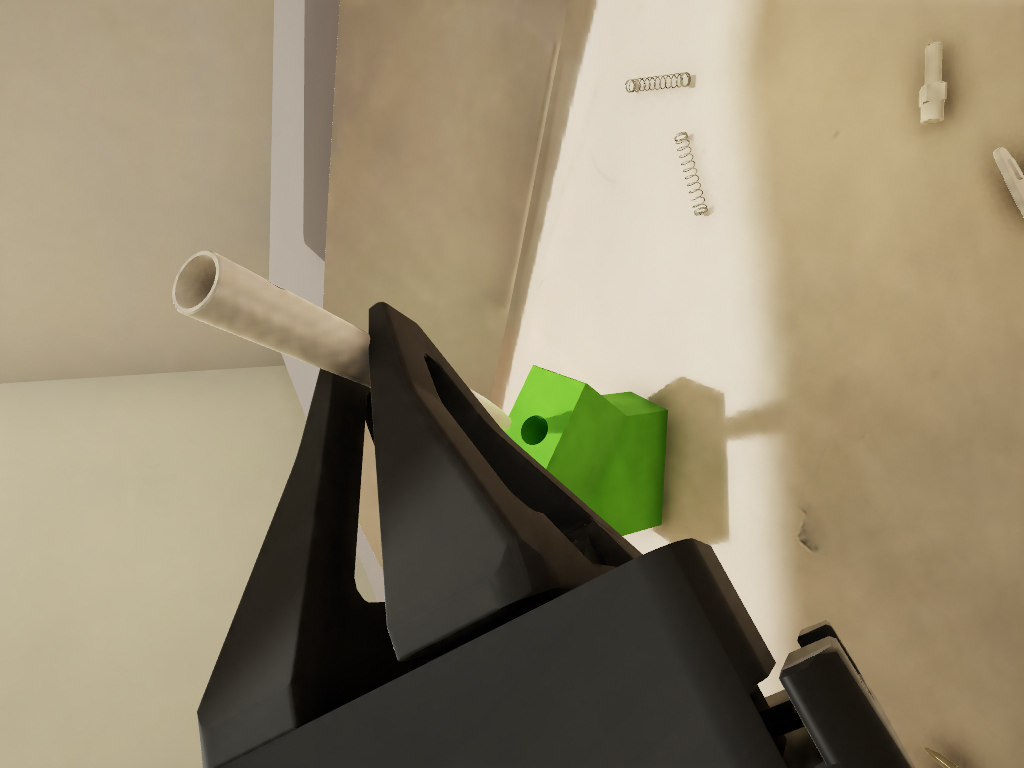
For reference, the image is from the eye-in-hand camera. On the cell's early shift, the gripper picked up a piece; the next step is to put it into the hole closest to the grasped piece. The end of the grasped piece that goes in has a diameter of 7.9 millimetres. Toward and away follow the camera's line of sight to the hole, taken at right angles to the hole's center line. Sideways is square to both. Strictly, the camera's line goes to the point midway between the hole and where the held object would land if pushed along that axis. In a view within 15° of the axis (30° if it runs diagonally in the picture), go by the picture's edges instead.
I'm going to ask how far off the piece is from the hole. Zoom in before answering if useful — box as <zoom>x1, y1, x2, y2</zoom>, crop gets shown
<zoom>460, 390, 560, 490</zoom>
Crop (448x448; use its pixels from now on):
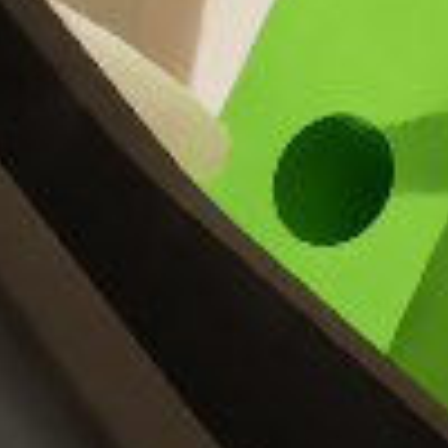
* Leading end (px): (202, 149)
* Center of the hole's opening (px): (332, 179)
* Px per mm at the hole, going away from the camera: 12.0
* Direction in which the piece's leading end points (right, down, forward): [0.42, 0.26, 0.87]

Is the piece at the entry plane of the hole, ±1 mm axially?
No
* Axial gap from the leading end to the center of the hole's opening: 9.8 mm
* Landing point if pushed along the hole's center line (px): (275, 188)

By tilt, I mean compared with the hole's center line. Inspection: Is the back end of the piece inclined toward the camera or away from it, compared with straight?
The back end is inclined 8° toward the camera.

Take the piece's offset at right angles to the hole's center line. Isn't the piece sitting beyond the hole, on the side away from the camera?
Yes

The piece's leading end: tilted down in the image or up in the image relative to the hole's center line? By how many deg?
Up, 2°

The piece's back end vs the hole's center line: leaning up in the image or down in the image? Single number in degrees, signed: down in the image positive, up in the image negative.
2
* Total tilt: 8°
